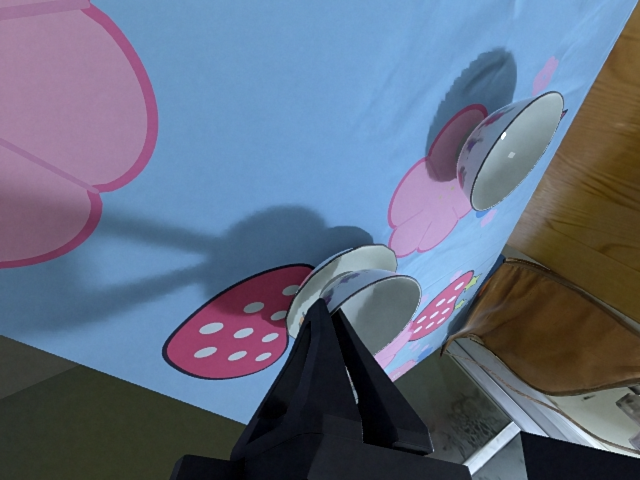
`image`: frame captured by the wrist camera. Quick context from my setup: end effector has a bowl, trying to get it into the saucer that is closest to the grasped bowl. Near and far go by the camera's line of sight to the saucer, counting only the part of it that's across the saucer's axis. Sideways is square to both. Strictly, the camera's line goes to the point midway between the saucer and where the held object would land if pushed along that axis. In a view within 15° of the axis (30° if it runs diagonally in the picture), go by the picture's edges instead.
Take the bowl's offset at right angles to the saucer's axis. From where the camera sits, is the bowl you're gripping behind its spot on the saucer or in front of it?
In front

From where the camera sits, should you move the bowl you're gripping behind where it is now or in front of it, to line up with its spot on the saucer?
Behind

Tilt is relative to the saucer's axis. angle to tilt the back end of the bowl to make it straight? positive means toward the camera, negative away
-5°

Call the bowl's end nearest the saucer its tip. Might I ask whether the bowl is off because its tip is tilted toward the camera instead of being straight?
No

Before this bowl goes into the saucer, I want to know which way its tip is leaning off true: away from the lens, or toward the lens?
Away from the lens
